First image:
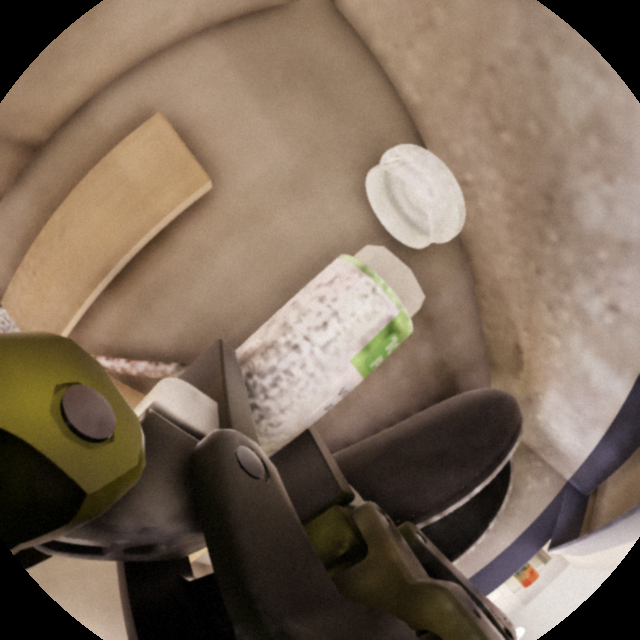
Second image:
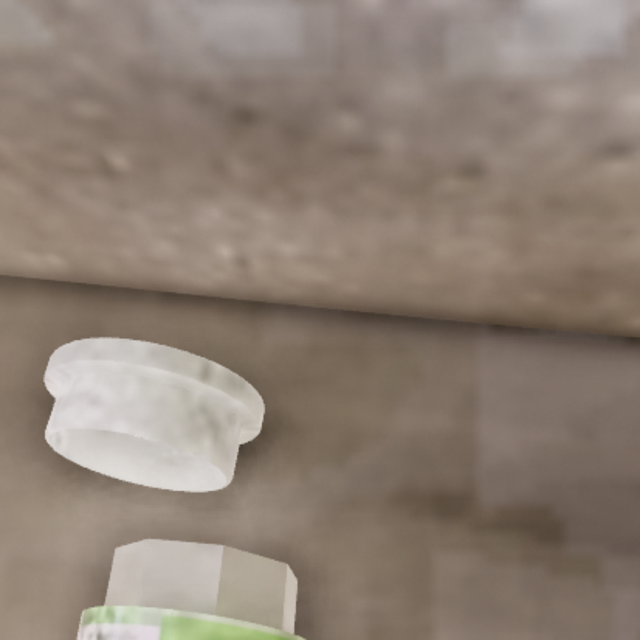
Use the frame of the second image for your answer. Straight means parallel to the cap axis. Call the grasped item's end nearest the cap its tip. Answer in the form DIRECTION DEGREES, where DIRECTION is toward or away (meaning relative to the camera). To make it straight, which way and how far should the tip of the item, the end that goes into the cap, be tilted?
toward 3.9
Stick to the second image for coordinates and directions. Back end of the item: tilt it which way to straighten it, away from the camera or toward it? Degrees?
Away from the camera, 3.9°
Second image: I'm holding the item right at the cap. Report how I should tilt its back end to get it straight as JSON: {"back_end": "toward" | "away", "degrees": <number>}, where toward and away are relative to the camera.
{"back_end": "away", "degrees": 3.9}
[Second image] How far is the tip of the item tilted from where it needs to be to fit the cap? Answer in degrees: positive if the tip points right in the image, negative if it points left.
-3.5°
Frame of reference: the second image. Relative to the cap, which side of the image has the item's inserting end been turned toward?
Left
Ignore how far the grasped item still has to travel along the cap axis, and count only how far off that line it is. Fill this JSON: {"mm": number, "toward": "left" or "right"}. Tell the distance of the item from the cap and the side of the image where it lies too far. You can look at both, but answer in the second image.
{"mm": 12.4, "toward": "right"}
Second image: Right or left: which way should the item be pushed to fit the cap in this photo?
It should be pushed to the left.
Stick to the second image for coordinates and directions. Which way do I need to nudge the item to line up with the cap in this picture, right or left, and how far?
Left, 12.4 mm
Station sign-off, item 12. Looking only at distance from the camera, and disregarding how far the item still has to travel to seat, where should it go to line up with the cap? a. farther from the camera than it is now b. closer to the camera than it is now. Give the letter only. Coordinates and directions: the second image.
a
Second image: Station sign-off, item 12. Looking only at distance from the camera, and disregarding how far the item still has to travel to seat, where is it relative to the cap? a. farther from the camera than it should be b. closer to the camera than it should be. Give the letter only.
b
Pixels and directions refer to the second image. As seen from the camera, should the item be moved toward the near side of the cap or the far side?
far
